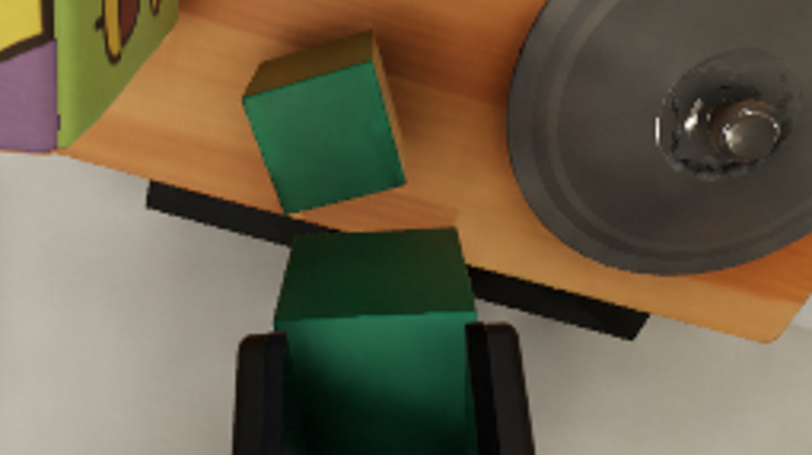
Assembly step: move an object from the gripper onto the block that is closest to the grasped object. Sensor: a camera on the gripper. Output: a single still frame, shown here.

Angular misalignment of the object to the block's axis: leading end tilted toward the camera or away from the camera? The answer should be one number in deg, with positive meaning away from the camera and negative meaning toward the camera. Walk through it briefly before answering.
If it were straight, the object would be seen about 34° from end-on
It's seen about 30° from end-on
Its back end leans 34 - 30 = 4° toward the camera, so its leading end points away from the camera
So: 4

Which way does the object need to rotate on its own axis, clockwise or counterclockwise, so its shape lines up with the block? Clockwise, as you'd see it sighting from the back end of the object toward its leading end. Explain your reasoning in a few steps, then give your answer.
Across its leading end, its midline runs from x=302, y=303 to x=458, y=296
Matched to the block, that would run from x=305, y=317 to x=456, y=282
So it's rolled about 12° clockwise
So: counterclockwise

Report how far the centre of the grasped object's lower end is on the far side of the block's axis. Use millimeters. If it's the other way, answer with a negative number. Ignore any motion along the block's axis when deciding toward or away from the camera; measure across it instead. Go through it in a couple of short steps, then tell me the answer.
Leading end at x=379, y=300, block at x=325, y=143
Gap along the axis ≈ 34.9 mm
Pushed straight on, it lands at x=379, y=216
Its miss has a component of 68.9 px away from the camera
Scale that way ≈ 4.09 px/mm
Offset = 68.9 / 4.09 = 16.8 mm
So: 16.8
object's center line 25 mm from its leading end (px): x=379, y=380
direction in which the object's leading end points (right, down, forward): [0.05, -0.45, 0.89]
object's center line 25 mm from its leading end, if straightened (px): x=380, y=388
